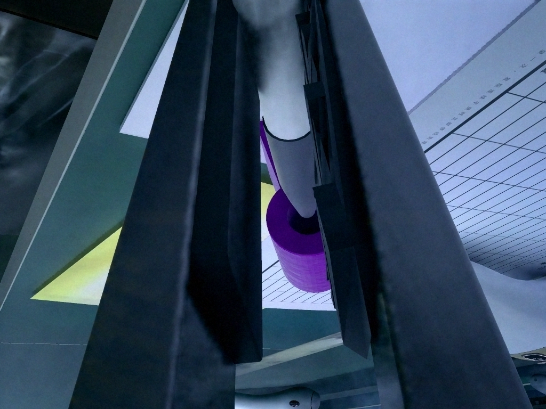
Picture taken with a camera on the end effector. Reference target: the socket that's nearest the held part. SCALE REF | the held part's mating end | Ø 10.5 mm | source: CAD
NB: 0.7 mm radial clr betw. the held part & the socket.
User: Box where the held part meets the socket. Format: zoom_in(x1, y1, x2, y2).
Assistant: zoom_in(260, 130, 410, 280)
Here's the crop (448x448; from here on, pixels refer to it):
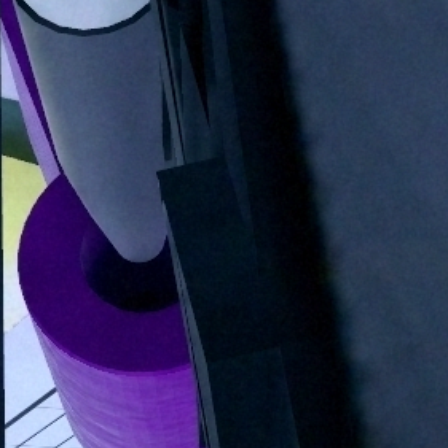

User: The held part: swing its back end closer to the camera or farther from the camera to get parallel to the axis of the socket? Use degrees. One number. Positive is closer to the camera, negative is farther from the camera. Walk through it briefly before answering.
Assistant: Leading end at (139, 240)
30 mm back along its center line: (113, 95)
If it were straight, that would be at (115, 85)
The difference has a component of 9.6 px closer to the camera
At about 11.64 px/mm, that's 9.6 / 11.64 = 0.8 mm
Its back end leans asin(0.8 / 30) = 2° that way, so its leading end points farther from the camera
Answer: -2

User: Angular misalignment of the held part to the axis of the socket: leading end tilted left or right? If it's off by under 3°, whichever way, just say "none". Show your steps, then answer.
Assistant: Leading end at (139, 240)
30 mm back along its center line: (113, 95)
If it were straight, that would be at (115, 85)
The difference has a component of 3.1 px left
At about 13.32 px/mm, that's 3.1 / 13.32 = 0.2 mm
Its back end leans asin(0.2 / 30) = 0° that way
Answer: none

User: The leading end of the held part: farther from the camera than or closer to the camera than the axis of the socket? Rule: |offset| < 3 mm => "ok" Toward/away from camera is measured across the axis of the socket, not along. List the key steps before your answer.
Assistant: Leading end at (139, 240), socket at (142, 253)
Gap along the axis ≈ 2.7 mm
Pushed straight in, it lands at (141, 251)
Its miss has a component of 2.0 px farther from the camera
Scale that way ≈ 9.76 px/mm
Offset = 2.0 / 9.76 = 0.2 mm
Answer: ok
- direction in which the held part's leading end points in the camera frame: [0.13, 0.37, 0.92]
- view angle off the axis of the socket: 23°
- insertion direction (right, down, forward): [0.12, 0.40, 0.91]
